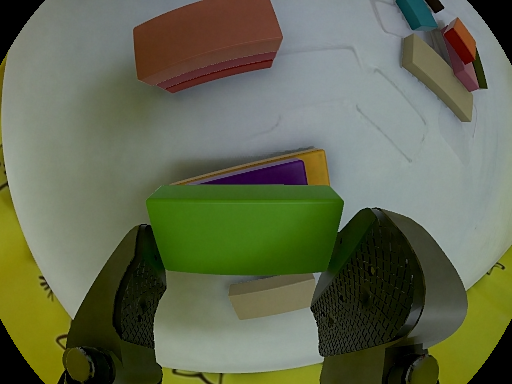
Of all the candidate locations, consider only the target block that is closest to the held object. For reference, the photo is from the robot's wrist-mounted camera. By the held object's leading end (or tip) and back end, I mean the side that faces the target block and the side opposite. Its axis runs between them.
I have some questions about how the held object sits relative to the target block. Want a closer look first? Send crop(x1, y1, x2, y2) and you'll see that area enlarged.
crop(130, 40, 400, 310)
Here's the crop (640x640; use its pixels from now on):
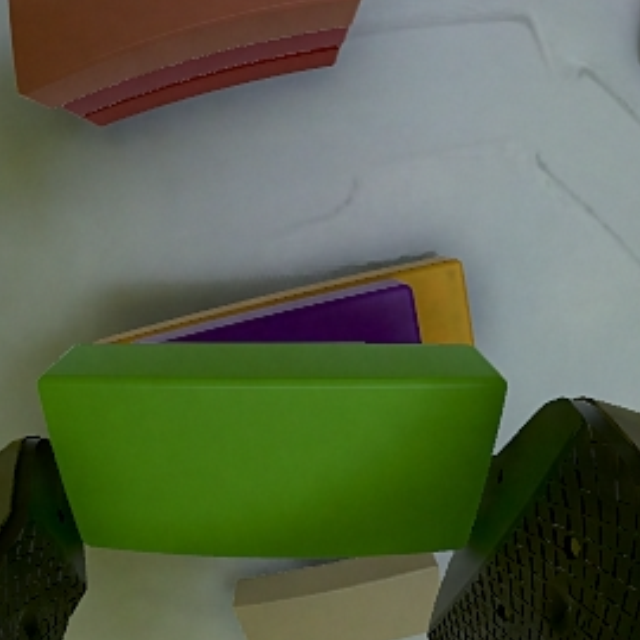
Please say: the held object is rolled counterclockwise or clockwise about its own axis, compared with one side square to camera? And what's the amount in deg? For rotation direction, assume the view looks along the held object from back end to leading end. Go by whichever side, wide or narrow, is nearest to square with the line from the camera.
counterclockwise, 4°
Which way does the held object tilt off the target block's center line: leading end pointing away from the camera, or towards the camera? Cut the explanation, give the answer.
towards
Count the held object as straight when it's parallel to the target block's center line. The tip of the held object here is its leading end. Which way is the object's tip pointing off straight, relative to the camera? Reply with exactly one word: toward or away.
toward
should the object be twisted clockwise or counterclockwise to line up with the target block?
counterclockwise
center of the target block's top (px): (274, 392)
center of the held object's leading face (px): (272, 432)
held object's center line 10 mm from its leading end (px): (269, 471)
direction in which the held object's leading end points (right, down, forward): [-0.01, -0.39, 0.92]
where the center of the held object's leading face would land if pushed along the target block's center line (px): (275, 390)
